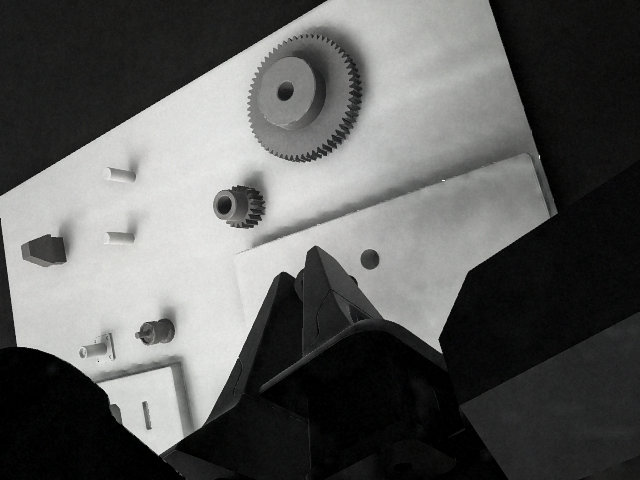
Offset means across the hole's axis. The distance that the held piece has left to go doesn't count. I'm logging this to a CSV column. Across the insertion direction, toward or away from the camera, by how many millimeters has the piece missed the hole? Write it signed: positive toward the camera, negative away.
5
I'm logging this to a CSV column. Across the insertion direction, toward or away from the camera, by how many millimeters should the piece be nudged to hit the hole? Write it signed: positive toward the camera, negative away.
-5
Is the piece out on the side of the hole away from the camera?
No
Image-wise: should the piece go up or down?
Up
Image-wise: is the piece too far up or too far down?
Too far down
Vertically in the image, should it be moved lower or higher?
Higher
